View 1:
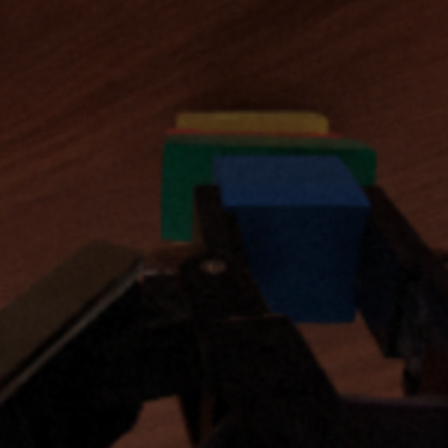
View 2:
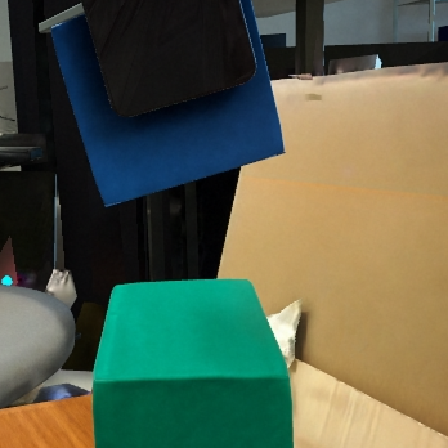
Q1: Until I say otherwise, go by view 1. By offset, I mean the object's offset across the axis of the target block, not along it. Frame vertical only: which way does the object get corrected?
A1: Toward the bottom

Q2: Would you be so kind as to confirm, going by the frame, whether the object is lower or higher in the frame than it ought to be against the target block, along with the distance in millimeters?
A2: Higher, 2 mm

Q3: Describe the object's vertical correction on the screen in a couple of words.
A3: Move it down

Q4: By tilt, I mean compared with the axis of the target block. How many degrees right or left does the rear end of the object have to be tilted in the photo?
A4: 4.3° left.

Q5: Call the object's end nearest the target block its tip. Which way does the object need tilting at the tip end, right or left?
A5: Right

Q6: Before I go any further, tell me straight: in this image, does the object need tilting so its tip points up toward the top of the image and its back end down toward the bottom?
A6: No

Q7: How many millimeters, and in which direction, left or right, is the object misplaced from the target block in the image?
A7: 1 mm, left

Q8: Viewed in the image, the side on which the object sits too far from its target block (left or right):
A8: Left

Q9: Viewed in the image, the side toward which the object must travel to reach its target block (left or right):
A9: Right
